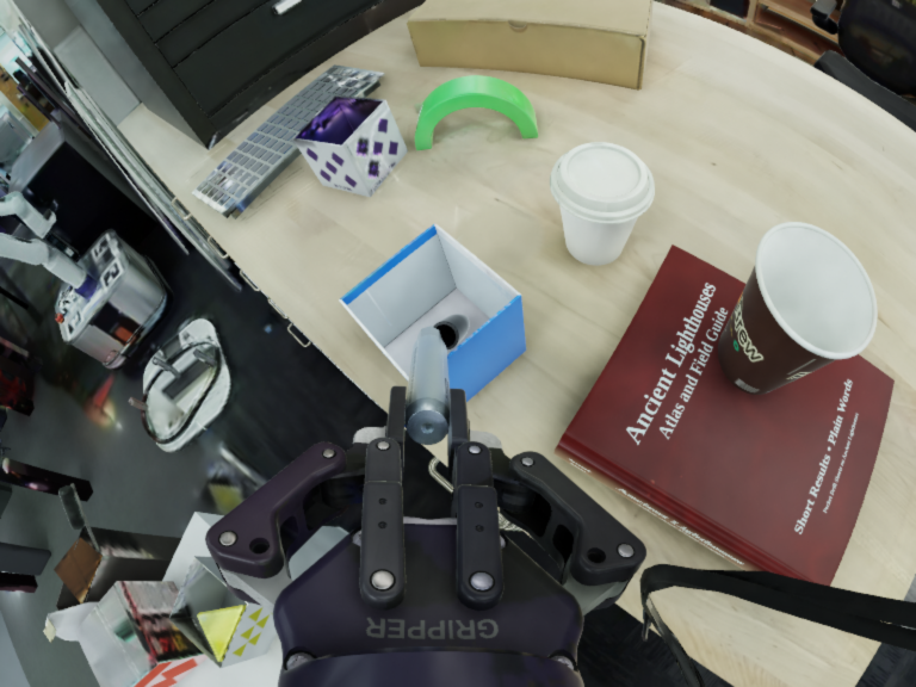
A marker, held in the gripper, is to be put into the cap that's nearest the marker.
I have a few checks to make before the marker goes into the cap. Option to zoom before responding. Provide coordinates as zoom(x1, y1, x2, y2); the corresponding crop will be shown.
zoom(350, 260, 480, 390)
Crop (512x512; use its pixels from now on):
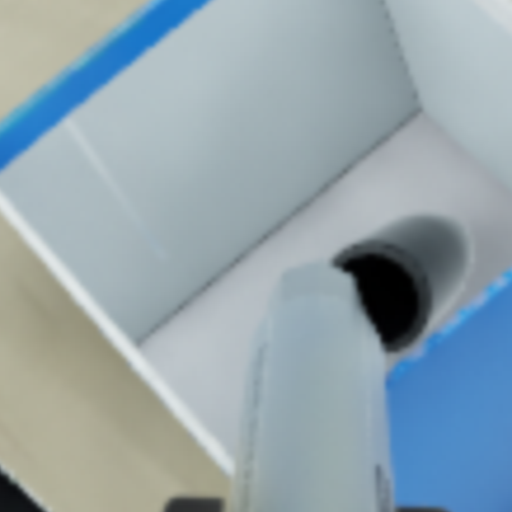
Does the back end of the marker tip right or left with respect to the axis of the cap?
Right
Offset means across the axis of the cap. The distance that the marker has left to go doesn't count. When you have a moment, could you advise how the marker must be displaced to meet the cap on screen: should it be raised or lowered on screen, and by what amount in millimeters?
Lowered, 7.5 mm
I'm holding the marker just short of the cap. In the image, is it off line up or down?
up
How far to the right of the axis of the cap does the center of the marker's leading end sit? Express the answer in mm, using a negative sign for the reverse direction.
1.1
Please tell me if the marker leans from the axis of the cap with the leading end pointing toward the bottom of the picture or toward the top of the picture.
Up
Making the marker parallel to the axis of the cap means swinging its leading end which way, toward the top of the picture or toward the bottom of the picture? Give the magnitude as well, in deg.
Down, 5.0°
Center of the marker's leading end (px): [315, 306]
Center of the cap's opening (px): [373, 299]
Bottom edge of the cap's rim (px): [374, 345]
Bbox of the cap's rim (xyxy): [329, 253, 419, 344]
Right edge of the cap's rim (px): [419, 302]
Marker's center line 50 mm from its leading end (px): [311, 420]
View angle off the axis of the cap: 22.1°
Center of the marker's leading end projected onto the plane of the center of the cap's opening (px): [378, 261]
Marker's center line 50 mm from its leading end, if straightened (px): [201, 387]
